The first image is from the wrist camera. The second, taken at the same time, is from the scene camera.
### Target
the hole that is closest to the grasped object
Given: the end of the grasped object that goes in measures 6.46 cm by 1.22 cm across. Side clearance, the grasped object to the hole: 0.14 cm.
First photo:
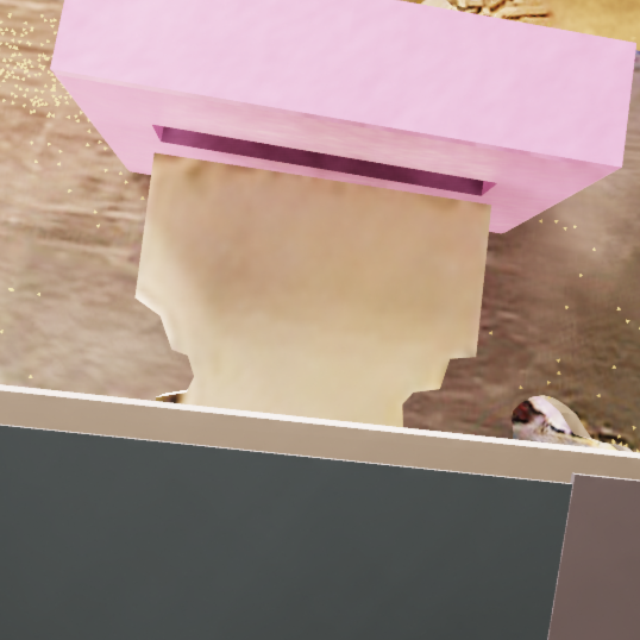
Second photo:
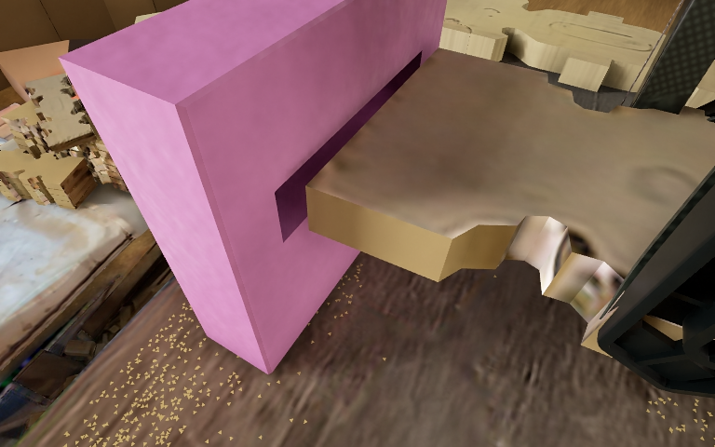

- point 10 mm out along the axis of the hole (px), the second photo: (398, 146)
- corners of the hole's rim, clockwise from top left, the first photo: (151, 124), (497, 183), (481, 196), (160, 141)
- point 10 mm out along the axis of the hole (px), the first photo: (316, 210)
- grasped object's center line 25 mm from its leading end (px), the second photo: (485, 158)
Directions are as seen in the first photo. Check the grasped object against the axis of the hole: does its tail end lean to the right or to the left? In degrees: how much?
1° right
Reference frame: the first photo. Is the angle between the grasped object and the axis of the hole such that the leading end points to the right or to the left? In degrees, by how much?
1° left
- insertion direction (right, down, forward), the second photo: [-0.87, -0.39, 0.32]
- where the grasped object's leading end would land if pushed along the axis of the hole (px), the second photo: (363, 118)
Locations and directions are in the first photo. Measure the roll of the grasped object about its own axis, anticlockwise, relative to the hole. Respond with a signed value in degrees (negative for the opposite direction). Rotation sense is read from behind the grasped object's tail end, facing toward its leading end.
0
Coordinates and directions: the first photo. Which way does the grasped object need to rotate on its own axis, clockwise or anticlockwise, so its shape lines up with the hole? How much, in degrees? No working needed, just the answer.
0°
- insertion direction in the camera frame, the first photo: [0.15, -0.98, 0.14]
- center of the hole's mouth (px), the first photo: (324, 161)
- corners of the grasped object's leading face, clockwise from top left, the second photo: (437, 47), (430, 88), (308, 230), (303, 185)
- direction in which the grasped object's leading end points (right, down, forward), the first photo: [0.14, -0.98, 0.16]
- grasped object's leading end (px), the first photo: (323, 183)
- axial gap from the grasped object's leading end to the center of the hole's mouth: 5.1 mm
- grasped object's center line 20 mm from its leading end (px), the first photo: (308, 284)
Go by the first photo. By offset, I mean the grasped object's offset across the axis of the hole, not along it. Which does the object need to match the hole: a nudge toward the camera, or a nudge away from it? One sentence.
It needs a nudge away from the camera.
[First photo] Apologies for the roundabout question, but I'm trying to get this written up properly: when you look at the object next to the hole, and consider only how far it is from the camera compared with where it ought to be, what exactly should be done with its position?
Move it farther from the camera
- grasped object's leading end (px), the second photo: (382, 124)
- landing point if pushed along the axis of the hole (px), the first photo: (327, 157)
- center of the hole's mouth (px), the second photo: (362, 133)
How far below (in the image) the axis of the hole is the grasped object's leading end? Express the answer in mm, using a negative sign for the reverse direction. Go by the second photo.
-3.4
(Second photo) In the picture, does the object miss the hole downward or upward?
It misses upward in the picture.
